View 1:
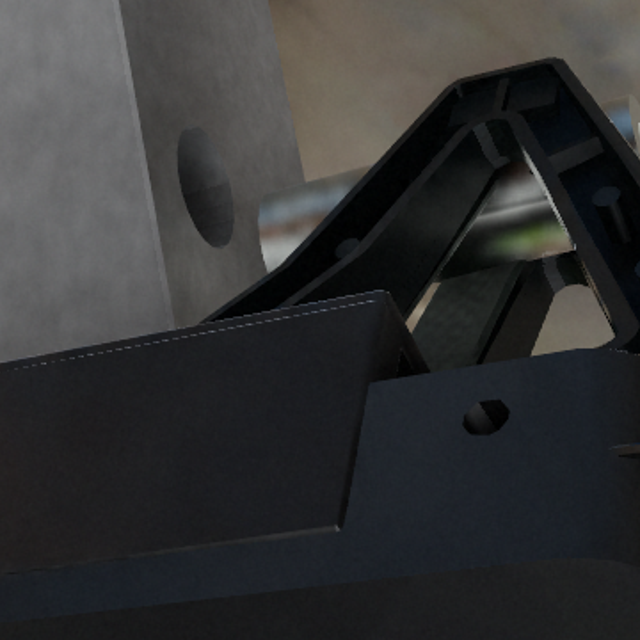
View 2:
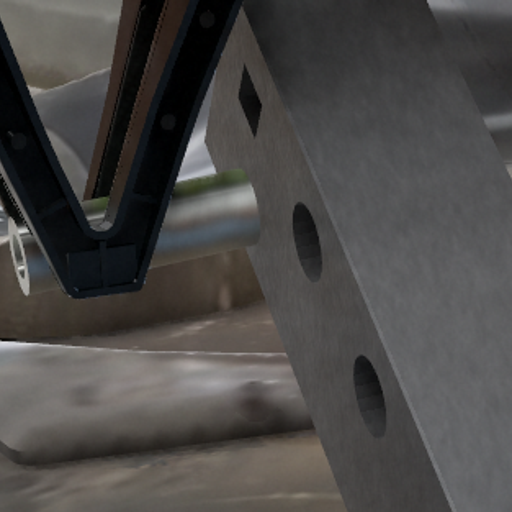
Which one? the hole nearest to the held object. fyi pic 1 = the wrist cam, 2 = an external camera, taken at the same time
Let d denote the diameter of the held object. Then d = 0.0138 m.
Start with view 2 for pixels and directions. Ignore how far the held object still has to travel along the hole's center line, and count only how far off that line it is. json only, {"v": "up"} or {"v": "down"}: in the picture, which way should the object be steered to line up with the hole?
{"v": "down"}
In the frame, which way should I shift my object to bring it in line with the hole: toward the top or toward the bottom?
bottom
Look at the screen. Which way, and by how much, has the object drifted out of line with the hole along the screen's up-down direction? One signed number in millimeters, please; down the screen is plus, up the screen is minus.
-8.4 mm
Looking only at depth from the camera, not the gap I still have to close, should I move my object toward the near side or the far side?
Toward the near side.
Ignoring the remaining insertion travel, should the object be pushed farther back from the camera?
No.
